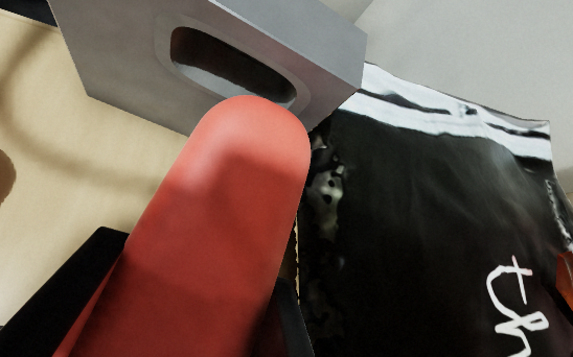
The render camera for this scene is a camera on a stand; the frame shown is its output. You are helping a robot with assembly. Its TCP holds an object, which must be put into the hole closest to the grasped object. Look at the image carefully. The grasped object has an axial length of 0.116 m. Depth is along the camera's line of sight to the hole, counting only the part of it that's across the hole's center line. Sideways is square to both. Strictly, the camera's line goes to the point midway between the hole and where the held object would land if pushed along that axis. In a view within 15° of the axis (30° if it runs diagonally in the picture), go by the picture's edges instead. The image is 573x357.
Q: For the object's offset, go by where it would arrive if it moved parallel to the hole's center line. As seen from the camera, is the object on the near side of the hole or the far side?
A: far

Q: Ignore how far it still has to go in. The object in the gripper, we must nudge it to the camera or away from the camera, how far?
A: To the camera, 0.8 mm.

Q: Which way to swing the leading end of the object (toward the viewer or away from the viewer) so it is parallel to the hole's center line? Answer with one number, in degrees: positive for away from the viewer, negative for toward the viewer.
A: 18

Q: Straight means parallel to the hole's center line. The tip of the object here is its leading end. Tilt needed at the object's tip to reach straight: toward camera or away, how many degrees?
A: Away, 18°

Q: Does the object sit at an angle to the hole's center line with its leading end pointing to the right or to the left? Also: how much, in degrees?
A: right, 2°

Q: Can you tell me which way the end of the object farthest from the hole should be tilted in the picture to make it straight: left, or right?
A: Right
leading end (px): (272, 107)
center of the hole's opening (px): (234, 78)
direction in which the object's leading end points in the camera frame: [0.35, -0.91, 0.24]
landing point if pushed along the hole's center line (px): (276, 98)
